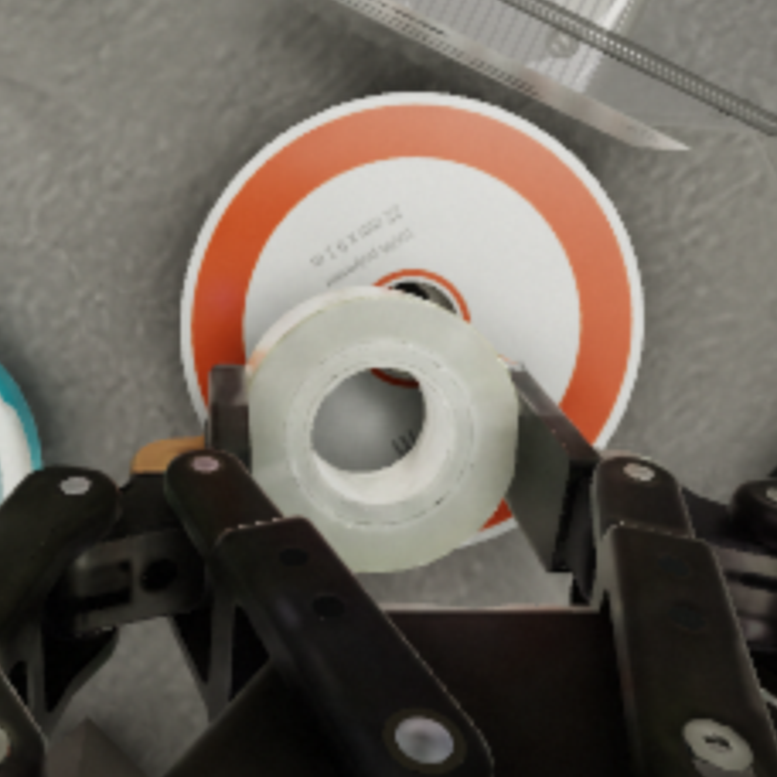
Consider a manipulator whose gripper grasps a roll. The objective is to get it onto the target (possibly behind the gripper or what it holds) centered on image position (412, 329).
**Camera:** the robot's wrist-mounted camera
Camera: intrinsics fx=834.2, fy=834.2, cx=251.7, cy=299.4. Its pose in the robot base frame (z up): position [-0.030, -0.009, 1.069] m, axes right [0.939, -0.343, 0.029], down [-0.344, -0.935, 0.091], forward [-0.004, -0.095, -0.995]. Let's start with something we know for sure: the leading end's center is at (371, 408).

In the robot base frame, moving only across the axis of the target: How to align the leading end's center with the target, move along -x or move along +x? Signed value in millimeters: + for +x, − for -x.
14.4

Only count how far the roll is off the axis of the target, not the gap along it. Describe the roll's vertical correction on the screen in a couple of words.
Move it up

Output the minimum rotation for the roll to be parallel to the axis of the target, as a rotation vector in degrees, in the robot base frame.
[-1, 0, 0]

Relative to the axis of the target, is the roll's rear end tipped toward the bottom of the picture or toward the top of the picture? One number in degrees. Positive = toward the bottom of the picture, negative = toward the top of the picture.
0.9
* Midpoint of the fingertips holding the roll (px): (364, 404)

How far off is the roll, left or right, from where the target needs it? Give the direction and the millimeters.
9.5 mm left

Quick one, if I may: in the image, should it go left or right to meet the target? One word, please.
right
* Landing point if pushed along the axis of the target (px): (367, 403)
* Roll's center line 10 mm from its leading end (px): (380, 420)

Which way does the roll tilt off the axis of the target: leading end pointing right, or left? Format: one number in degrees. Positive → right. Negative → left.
-0.4
